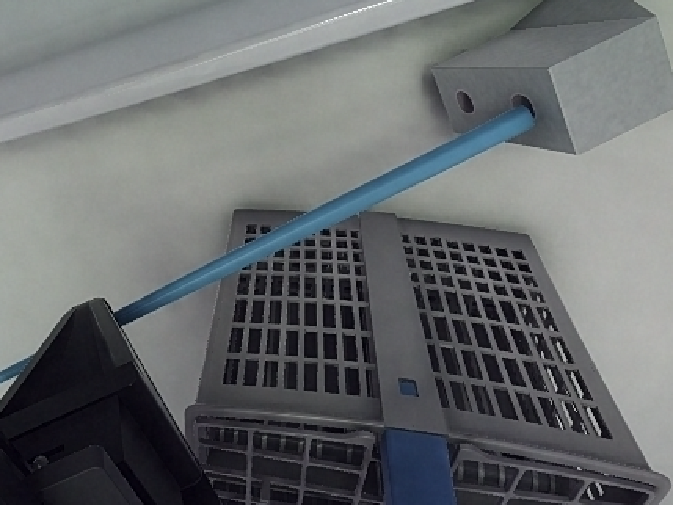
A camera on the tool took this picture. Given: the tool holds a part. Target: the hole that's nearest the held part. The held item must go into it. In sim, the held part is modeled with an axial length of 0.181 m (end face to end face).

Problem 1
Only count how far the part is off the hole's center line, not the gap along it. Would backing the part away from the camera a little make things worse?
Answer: No

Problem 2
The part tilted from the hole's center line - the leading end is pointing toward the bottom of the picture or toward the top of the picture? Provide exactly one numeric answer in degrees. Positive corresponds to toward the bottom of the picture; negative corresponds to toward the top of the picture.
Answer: -0.6

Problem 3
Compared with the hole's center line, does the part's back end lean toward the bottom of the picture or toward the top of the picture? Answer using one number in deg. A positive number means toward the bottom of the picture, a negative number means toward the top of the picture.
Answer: 0.6

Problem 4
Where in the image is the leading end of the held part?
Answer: [526, 116]

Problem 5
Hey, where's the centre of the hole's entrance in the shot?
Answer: [523, 107]

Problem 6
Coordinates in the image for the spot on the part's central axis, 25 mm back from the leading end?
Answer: [455, 151]

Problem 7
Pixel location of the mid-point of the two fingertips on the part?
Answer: [89, 307]

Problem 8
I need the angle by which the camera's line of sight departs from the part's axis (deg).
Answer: 58.8 deg

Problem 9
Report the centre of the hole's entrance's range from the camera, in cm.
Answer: 21.4 cm

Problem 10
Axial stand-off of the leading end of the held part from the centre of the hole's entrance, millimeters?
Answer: 2 mm

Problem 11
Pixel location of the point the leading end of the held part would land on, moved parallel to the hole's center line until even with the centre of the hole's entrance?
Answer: [532, 113]
